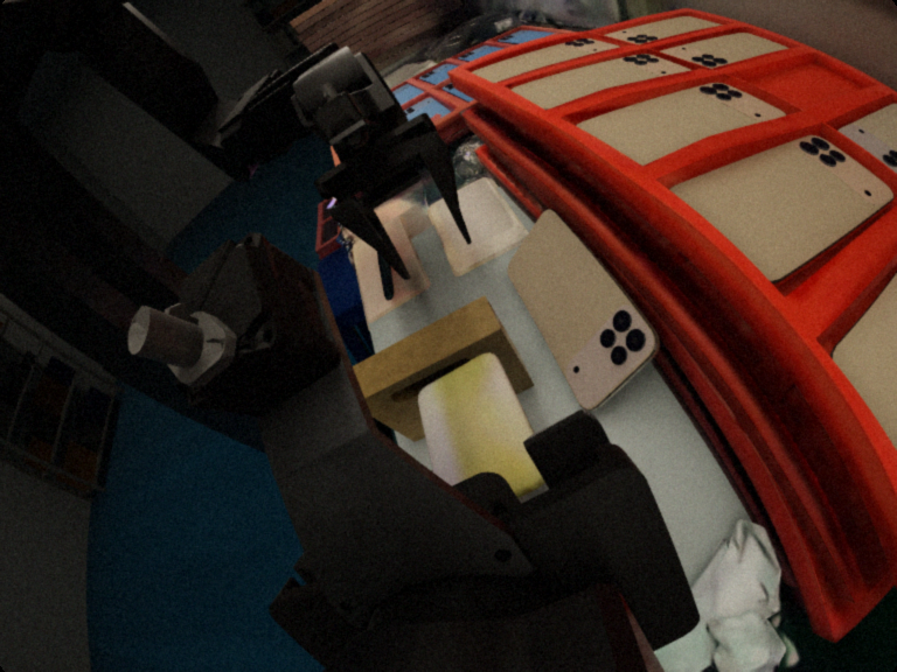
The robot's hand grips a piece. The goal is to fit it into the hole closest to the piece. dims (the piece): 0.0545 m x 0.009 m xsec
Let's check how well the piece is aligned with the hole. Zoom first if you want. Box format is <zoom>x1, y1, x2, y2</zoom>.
<zoom>370, 280, 650, 560</zoom>
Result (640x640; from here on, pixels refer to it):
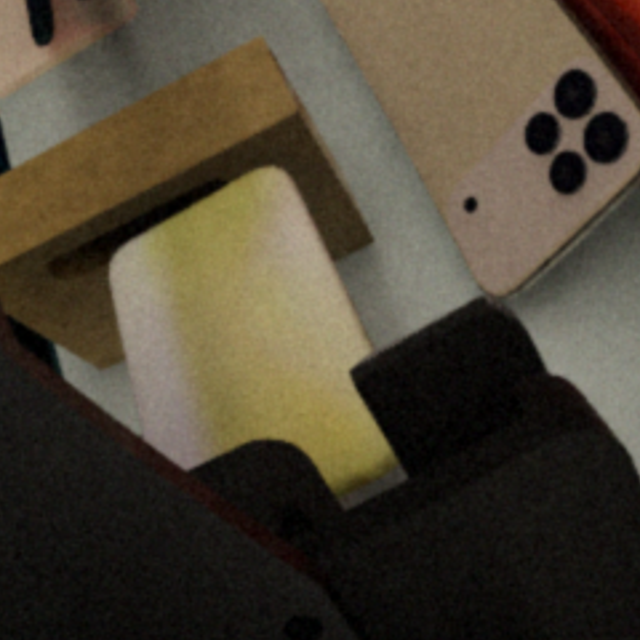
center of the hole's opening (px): (139, 232)
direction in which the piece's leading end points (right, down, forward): [-0.21, -0.58, 0.79]
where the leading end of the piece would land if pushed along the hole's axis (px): (182, 176)
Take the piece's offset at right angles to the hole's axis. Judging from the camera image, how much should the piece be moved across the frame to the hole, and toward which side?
16.2 mm toward the left
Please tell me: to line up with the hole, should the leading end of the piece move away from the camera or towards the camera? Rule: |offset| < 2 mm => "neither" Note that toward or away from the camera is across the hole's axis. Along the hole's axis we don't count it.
away
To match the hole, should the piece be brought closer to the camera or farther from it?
Farther
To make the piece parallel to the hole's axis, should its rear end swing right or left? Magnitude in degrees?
right, 1°
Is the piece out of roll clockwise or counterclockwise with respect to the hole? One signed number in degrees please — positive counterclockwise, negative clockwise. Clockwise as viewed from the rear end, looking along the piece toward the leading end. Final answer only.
+1
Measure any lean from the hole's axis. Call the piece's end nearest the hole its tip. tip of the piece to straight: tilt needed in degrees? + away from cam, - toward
-12°
